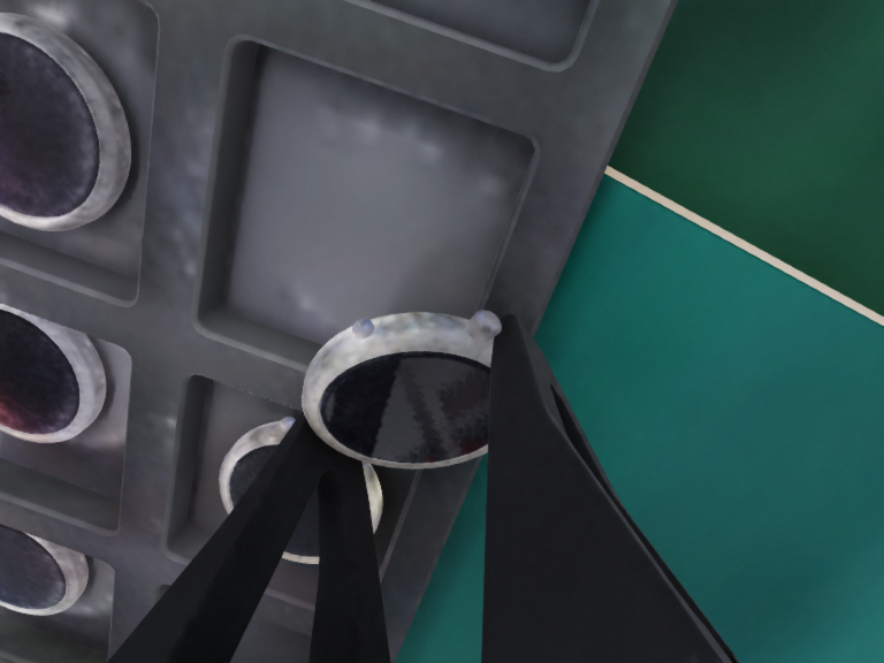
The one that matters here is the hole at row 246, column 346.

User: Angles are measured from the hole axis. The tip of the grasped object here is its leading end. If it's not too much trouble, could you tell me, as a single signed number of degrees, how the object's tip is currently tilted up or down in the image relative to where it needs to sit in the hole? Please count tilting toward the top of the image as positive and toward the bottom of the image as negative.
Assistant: +23°
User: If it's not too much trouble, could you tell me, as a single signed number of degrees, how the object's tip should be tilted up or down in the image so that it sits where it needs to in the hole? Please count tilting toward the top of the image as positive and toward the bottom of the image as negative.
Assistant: -23°
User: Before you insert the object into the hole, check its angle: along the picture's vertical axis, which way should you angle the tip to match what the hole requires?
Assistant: Down
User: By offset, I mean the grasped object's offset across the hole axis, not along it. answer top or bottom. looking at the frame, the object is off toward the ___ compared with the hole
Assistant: bottom
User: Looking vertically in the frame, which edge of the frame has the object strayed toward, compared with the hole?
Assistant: The bottom edge
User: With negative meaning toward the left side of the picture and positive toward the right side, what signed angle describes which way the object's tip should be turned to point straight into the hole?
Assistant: +11°
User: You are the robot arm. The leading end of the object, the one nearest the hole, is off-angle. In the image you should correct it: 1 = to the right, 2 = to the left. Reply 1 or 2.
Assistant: 1
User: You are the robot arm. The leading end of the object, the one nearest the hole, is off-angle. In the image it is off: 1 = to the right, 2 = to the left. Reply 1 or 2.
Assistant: 2
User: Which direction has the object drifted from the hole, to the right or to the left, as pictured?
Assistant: It has drifted to the right.
